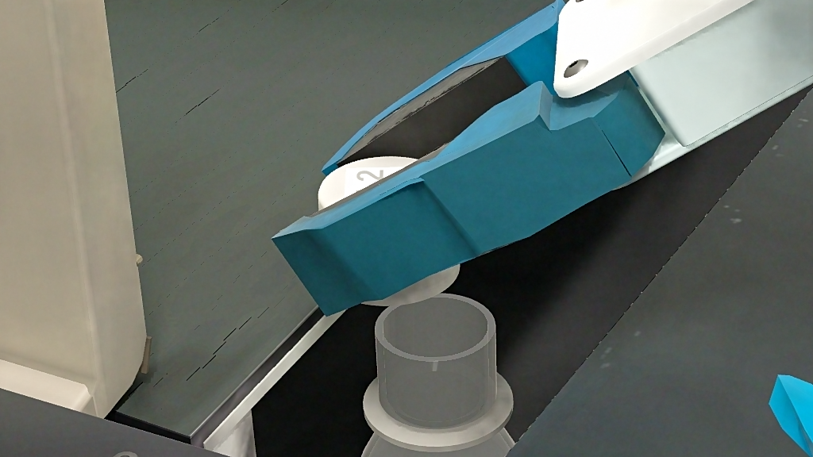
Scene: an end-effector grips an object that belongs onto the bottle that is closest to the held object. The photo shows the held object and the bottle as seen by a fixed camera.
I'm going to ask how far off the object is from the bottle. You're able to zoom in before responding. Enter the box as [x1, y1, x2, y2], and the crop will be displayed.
[300, 107, 650, 457]
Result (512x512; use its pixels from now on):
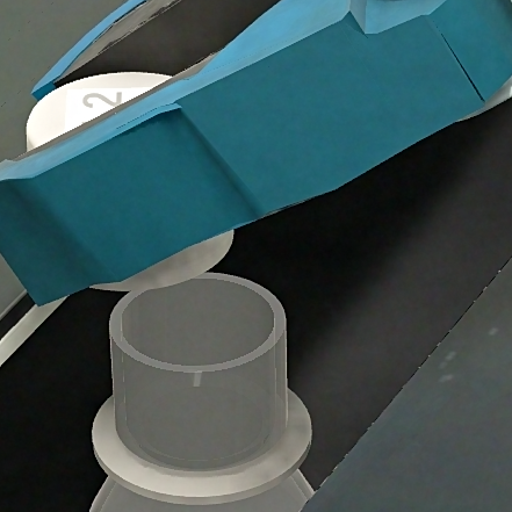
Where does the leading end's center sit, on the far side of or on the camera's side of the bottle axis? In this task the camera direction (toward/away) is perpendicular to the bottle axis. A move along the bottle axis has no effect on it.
far side
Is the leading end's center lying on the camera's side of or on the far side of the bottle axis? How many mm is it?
far side, 18.8 mm
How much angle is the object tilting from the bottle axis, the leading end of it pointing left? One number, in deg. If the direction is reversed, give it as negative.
+1
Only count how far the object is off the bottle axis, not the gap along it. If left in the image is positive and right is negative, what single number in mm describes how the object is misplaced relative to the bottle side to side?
+12.4 mm
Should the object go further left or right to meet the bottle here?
right
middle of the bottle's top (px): x=197, y=321
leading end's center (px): x=131, y=234
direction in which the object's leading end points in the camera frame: [0.03, 0.85, 0.52]
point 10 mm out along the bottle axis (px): x=195, y=278
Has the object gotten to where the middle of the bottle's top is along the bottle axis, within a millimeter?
no
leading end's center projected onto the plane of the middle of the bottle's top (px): x=133, y=271
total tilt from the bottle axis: 1 degree
